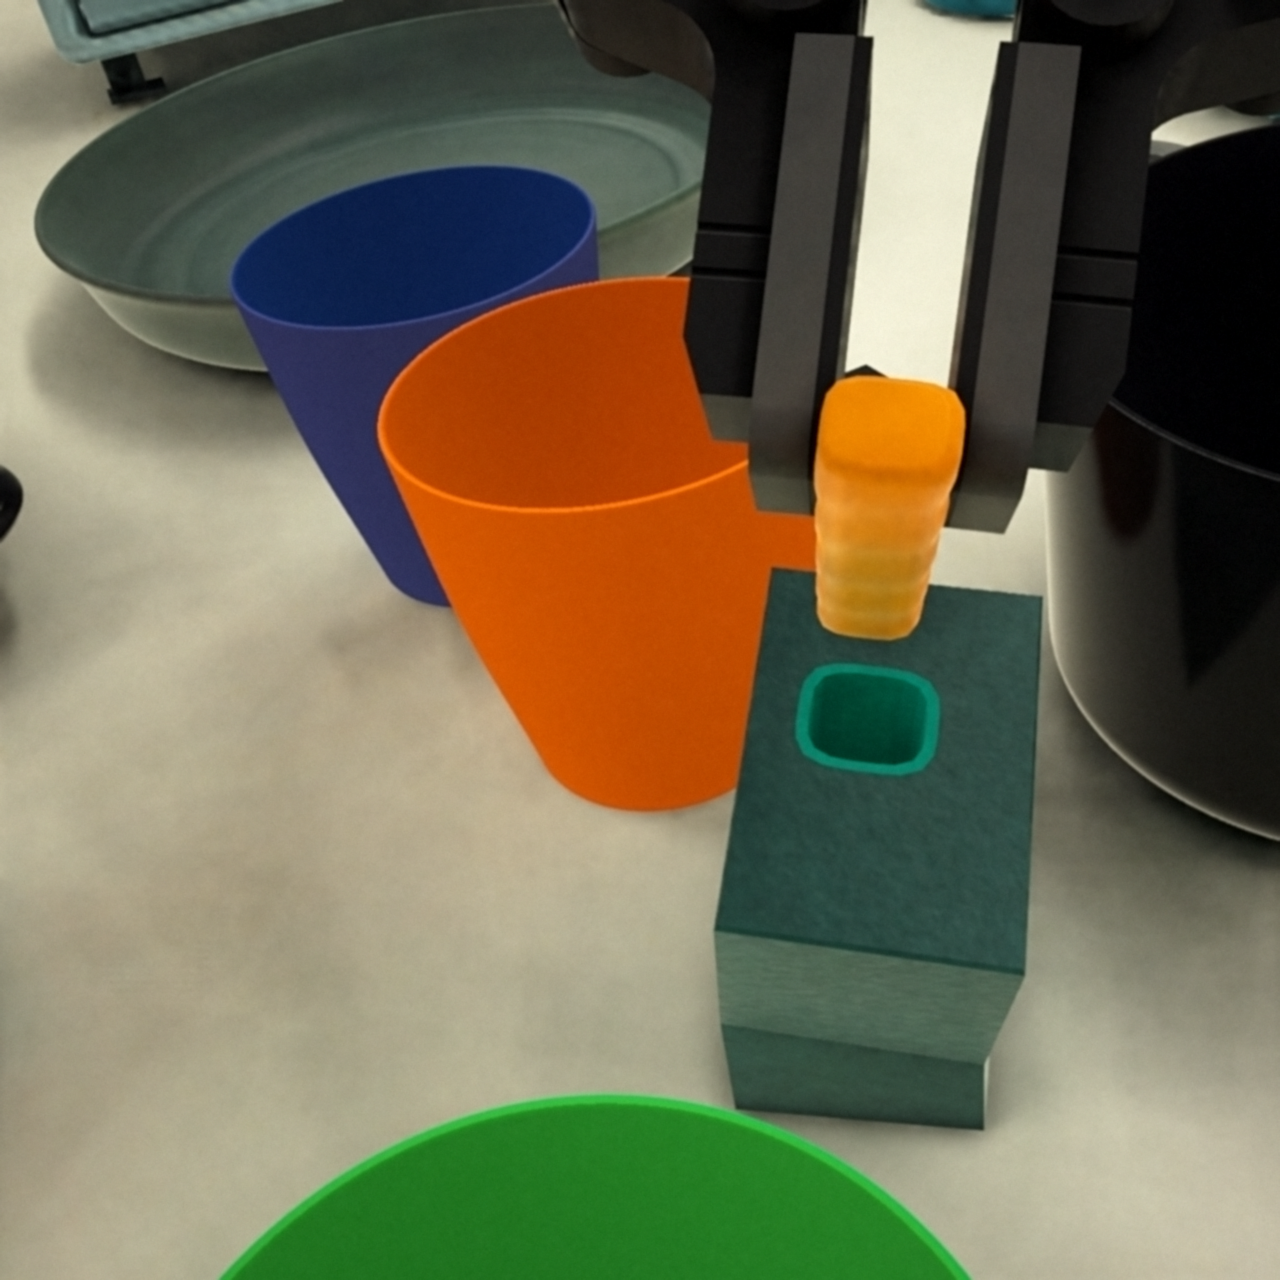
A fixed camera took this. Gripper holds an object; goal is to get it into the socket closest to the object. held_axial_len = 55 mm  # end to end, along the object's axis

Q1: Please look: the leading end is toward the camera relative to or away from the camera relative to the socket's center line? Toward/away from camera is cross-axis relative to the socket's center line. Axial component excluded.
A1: toward

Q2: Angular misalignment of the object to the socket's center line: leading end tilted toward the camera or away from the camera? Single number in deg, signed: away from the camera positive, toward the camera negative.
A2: 18.6

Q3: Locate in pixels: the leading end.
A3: (868, 601)

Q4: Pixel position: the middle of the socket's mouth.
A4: (867, 717)

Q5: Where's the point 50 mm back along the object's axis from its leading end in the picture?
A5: (886, 445)

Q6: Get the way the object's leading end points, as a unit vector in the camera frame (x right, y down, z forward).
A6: [0.12, 0.23, 0.97]

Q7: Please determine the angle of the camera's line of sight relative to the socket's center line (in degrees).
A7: 28.8°

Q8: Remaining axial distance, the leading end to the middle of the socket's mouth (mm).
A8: 34.3 mm

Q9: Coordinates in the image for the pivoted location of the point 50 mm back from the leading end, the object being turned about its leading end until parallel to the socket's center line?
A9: (905, 278)

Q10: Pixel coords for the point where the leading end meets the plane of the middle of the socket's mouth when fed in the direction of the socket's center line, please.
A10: (851, 742)
